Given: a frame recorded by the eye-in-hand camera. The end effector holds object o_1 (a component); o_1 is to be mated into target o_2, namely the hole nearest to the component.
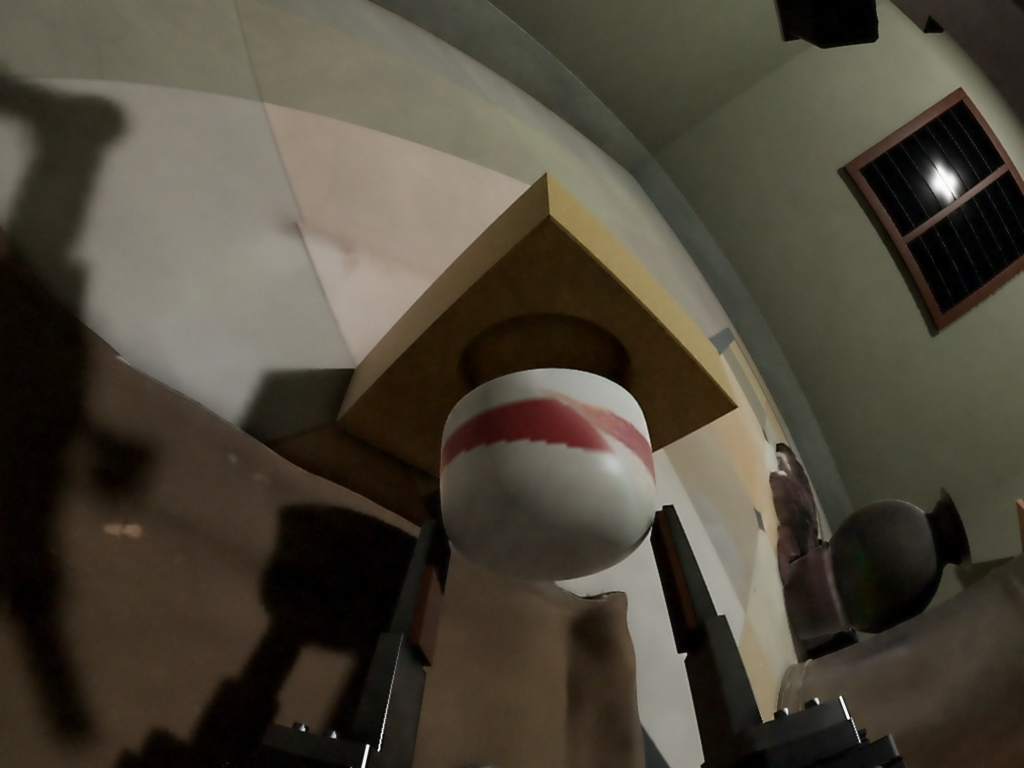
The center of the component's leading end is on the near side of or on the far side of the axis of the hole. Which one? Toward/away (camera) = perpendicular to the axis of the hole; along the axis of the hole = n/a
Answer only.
near side
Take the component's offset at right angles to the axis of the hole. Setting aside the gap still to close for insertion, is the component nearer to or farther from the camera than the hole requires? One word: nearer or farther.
nearer
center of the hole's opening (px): (544, 383)
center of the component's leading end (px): (544, 439)
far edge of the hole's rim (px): (544, 437)
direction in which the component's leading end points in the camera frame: [-0.01, -0.72, 0.69]
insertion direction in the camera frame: [0.04, -0.73, 0.68]
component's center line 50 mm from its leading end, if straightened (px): (544, 562)
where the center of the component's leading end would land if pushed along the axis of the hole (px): (544, 378)
